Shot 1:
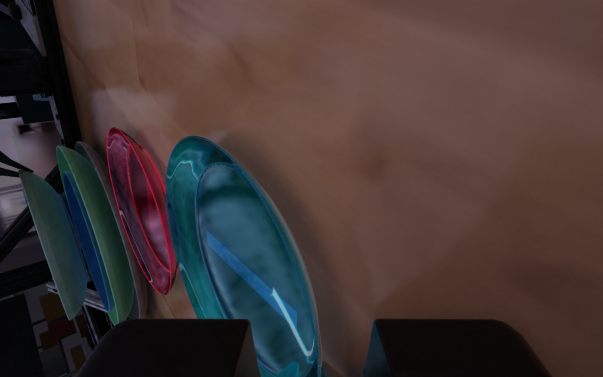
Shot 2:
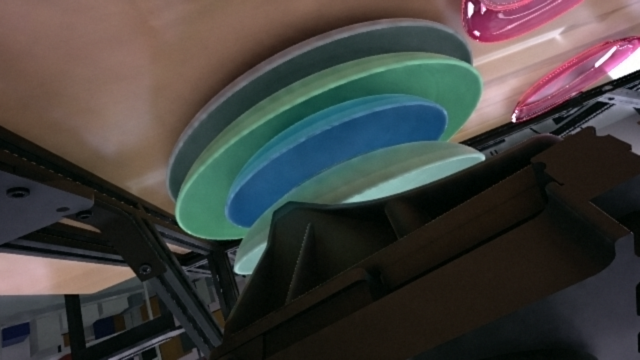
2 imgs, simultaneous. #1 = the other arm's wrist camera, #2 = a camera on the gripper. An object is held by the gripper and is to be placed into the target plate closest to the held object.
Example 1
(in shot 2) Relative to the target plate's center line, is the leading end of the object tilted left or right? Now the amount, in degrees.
right, 0.4 degrees

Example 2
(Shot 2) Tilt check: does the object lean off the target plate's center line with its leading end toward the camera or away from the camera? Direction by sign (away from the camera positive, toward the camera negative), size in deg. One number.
-0.3

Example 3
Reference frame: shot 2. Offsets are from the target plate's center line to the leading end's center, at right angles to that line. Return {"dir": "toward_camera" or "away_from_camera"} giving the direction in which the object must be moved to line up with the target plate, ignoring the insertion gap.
{"dir": "away_from_camera"}

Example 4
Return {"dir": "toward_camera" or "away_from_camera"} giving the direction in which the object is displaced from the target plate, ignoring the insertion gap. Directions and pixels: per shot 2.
{"dir": "toward_camera"}

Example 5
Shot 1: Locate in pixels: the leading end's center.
[75, 237]

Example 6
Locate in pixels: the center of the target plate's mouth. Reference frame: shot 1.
[85, 242]

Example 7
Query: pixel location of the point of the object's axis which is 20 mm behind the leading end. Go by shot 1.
[57, 242]

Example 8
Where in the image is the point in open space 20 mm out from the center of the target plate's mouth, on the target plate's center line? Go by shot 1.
[68, 247]

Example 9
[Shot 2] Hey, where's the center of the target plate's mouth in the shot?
[339, 179]

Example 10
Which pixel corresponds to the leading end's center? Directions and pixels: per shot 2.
[342, 185]

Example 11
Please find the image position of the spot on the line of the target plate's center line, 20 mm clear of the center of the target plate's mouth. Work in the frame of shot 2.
[349, 199]

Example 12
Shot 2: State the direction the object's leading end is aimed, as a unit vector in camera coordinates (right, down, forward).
[-0.39, -0.87, 0.31]

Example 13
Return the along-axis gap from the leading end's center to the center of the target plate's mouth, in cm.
0.98 cm

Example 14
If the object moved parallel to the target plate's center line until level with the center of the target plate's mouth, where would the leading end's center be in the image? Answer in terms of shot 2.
[337, 175]

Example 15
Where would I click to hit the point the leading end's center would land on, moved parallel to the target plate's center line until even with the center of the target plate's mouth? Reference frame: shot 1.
[83, 234]
